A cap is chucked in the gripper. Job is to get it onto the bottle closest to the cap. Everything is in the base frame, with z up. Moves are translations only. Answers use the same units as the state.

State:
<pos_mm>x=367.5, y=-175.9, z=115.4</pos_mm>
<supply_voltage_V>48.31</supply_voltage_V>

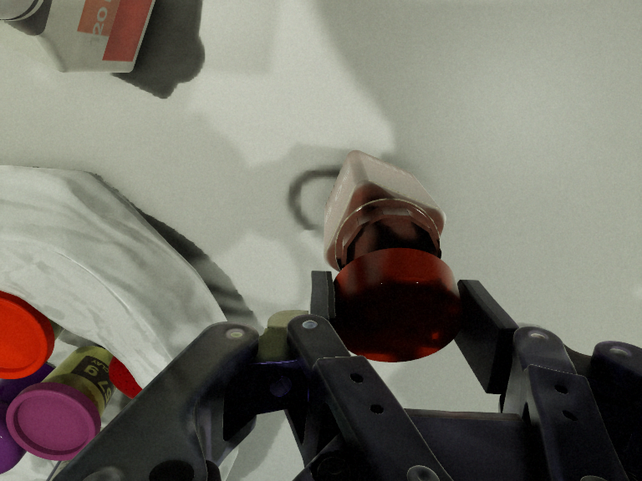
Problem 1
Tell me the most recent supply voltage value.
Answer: 48.31 V
